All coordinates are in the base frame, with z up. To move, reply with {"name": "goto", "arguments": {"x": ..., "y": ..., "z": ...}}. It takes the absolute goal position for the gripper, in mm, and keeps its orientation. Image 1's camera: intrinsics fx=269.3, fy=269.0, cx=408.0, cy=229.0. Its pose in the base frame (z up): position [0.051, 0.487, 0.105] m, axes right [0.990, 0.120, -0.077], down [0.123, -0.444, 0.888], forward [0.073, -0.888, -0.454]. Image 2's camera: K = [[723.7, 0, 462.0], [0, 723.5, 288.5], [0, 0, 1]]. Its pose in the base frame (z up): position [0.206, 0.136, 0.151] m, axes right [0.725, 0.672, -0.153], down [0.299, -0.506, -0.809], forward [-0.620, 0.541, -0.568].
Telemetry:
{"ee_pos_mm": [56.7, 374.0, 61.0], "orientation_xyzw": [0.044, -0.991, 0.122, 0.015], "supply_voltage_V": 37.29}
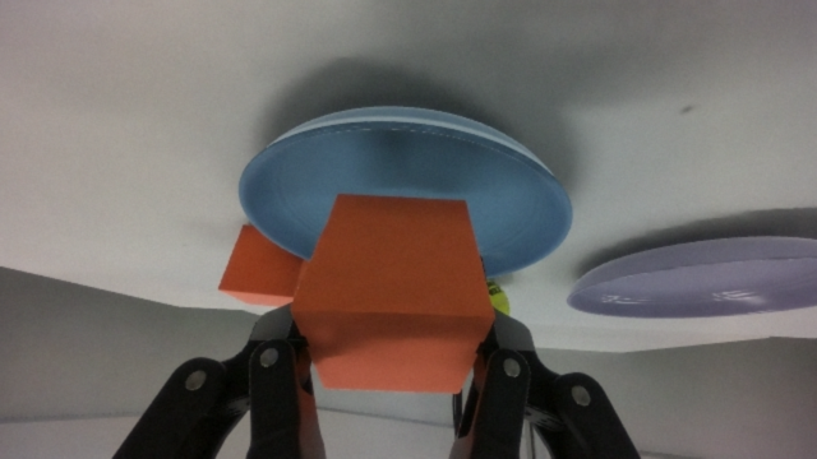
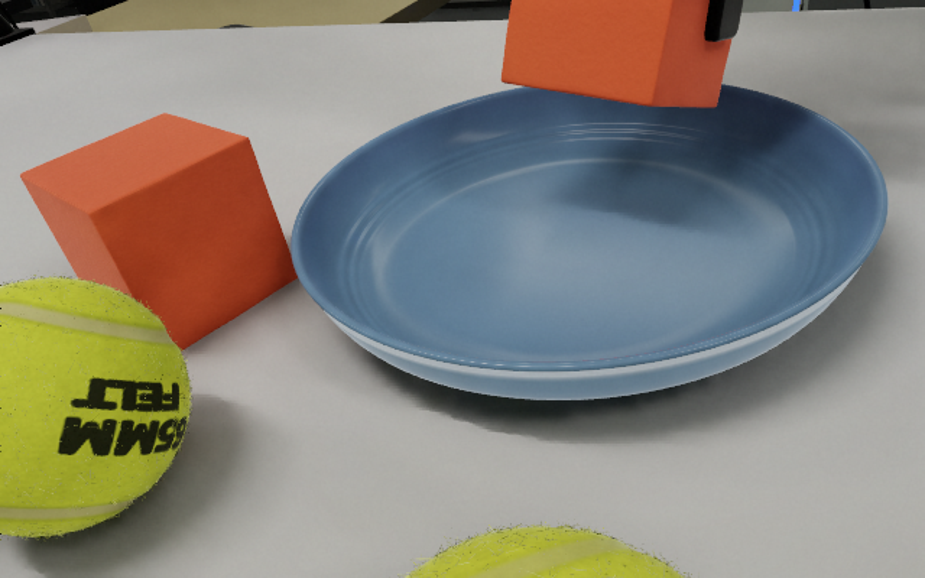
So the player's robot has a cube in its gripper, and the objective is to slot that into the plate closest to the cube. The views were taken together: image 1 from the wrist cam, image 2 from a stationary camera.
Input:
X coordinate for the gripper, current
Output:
56.7 mm
